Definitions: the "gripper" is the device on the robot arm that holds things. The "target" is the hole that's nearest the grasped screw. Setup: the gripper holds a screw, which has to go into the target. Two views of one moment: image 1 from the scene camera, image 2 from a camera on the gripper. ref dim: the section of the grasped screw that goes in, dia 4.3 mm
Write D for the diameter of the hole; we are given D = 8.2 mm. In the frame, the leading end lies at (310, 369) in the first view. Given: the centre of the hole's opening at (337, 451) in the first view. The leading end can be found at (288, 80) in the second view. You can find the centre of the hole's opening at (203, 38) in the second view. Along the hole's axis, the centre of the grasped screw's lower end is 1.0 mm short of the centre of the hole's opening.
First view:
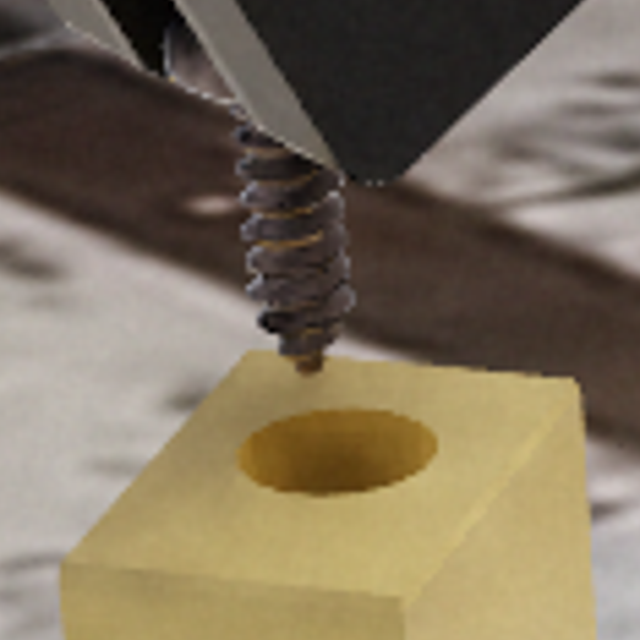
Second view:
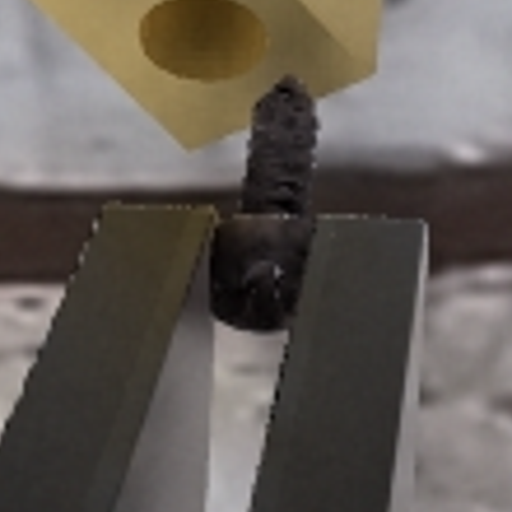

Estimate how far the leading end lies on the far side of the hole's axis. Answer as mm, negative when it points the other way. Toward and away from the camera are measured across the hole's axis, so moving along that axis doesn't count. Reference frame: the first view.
6
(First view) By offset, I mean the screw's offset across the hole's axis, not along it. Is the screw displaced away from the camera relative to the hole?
Yes
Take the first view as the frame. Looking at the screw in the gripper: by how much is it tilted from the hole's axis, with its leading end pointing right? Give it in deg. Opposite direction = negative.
0
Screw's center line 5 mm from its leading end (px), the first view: (300, 260)
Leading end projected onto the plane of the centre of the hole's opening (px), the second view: (290, 68)
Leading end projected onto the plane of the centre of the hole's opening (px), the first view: (311, 391)
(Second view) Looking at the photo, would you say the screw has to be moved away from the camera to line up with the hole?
No
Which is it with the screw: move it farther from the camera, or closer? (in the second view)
Move it closer to the camera, 2 mm.
